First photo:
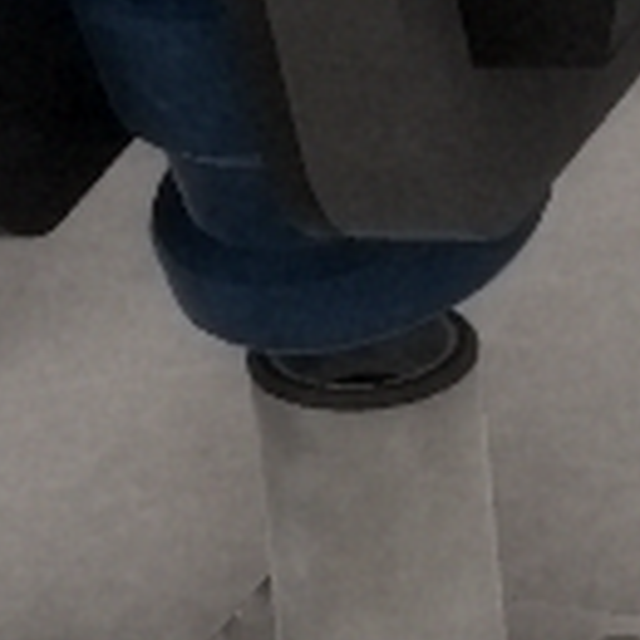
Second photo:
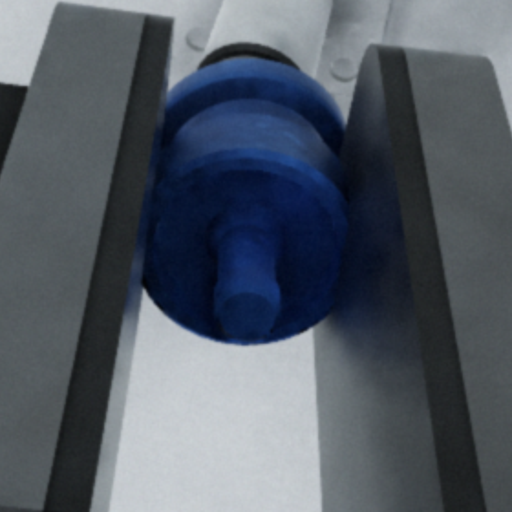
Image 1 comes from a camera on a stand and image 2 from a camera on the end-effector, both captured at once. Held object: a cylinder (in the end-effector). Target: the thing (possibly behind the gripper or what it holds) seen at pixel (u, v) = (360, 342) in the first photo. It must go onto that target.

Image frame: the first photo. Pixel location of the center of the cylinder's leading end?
(366, 233)

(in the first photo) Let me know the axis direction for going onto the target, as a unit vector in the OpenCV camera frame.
[0.09, 0.88, 0.47]

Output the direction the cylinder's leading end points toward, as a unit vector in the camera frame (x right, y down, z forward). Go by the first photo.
[0.32, 0.75, 0.58]

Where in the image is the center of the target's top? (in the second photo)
(250, 96)

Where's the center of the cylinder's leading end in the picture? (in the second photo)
(246, 149)

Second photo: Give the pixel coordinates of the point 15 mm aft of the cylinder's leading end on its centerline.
(247, 252)

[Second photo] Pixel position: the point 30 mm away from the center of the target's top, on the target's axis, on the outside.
(153, 413)

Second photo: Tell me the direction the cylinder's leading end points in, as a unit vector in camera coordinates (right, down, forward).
[0.00, -0.42, 0.91]

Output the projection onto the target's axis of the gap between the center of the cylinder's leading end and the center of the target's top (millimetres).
3.1

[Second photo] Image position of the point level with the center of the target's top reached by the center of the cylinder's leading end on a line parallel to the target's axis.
(253, 124)

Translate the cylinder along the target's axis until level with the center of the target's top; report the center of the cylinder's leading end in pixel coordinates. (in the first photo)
(373, 309)

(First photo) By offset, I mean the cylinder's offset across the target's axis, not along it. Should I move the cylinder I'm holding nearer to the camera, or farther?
I should move it nearer.

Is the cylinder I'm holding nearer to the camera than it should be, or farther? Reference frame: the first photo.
It's farther than it should be.

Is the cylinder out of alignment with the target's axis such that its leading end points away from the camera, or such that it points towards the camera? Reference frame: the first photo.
away

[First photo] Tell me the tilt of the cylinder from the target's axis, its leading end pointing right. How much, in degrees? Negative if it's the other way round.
13.5

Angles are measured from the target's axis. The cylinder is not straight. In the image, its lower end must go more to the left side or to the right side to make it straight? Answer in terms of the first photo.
left

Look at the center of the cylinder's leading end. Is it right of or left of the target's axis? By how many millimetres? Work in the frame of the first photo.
0.6 mm right

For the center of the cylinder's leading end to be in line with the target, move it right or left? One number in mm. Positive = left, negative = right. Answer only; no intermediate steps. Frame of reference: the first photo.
0.6

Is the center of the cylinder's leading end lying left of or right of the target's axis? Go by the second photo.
right

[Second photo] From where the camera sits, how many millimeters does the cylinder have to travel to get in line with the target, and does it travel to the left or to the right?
0.8 mm, to the left
